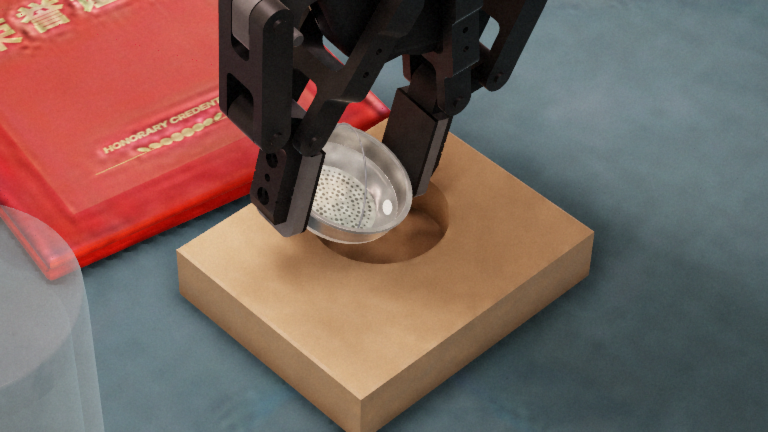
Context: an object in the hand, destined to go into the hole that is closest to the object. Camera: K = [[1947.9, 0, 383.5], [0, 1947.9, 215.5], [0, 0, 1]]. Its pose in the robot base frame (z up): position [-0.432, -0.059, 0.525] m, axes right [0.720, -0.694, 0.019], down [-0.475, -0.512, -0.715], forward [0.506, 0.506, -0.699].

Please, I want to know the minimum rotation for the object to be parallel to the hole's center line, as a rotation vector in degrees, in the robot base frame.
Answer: [-17, -12, 0]

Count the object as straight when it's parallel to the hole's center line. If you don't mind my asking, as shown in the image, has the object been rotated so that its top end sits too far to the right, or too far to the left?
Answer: Its top end sits 21° too far to the right.

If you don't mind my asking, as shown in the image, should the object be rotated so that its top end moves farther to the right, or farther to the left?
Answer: Its top end should move 21° farther to the left.

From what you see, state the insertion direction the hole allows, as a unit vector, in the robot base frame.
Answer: [0.00, 0.00, -1.00]

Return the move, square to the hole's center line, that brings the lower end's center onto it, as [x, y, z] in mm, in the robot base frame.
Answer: [15.4, -9.5, 0.0]

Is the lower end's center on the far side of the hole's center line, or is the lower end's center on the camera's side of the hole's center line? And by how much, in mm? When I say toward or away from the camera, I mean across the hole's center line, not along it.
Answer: camera's side, 3.8 mm

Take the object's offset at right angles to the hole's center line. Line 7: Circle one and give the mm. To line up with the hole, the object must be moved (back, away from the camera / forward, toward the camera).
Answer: Back, away from the camera, 3.8 mm

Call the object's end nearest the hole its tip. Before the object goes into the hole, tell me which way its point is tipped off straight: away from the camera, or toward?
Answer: Away

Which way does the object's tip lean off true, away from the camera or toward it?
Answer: Away

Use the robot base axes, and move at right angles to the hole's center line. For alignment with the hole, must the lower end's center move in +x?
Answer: yes

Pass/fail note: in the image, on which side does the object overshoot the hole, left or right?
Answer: Left

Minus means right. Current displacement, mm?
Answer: 17.7 mm
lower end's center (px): (331, 202)
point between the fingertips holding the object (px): (342, 193)
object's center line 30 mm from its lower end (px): (361, 149)
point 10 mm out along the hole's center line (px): (380, 193)
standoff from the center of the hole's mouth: 9.1 mm
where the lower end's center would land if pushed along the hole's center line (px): (331, 219)
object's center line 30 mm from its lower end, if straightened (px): (331, 140)
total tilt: 21°
